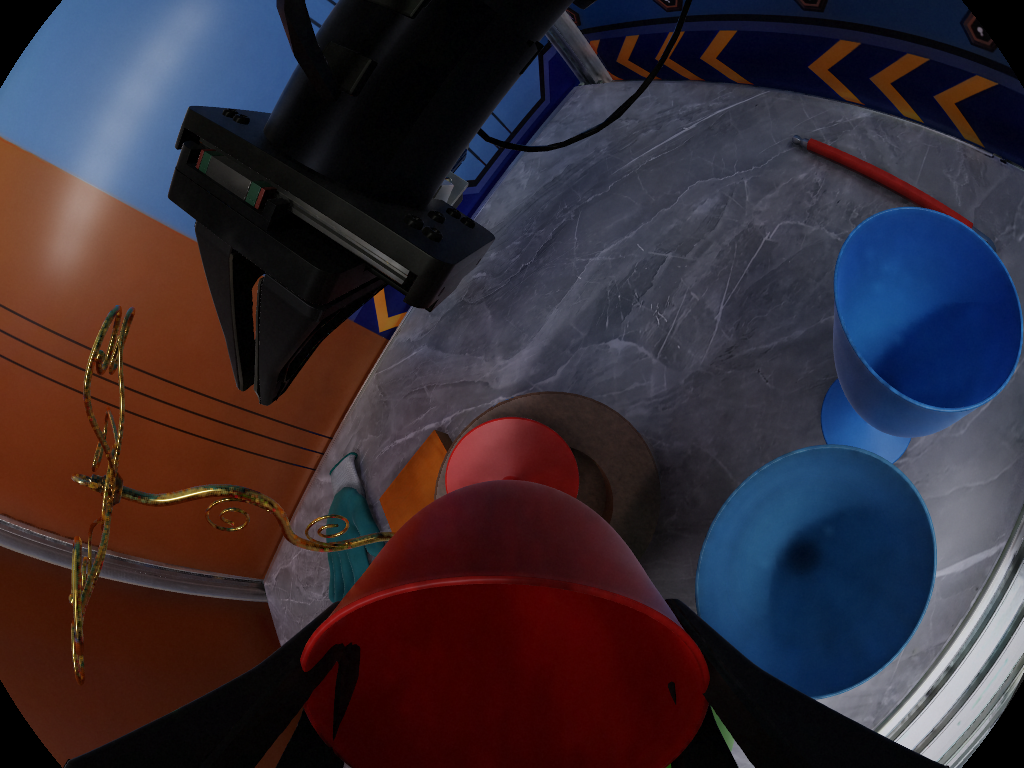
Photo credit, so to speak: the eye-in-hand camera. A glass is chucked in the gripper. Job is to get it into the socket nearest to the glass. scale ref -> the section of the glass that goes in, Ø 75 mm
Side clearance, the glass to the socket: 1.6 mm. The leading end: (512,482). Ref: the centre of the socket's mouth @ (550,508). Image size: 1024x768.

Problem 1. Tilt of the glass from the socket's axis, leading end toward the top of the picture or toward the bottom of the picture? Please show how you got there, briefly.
Leading end at (512,482)
50 mm back along its center line: (510,518)
If it were straight, that would be at (511,507)
The difference has a component of 10.3 px toward the bottom of the picture
At about 2.14 px/mm, that's 10.3 / 2.14 = 4.8 mm
Its tail end leans asin(4.8 / 50) = 6° that way, so its leading end points toward the top of the picture
So: up
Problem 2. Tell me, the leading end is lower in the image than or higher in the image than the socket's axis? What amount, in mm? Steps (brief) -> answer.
Leading end at (512,482), socket at (550,508)
Gap along the axis ≈ 14.8 mm
Pushed straight in, it lands at (512,476)
Its miss has a component of 31.6 px toward the top of the picture
Scale that way ≈ 1.6 px/mm
Offset = 31.6 / 1.6 = 19.8 mm
So: 19.8 mm higher
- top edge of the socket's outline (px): (551,444)
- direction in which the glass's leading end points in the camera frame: [0.01, -0.08, 1.00]
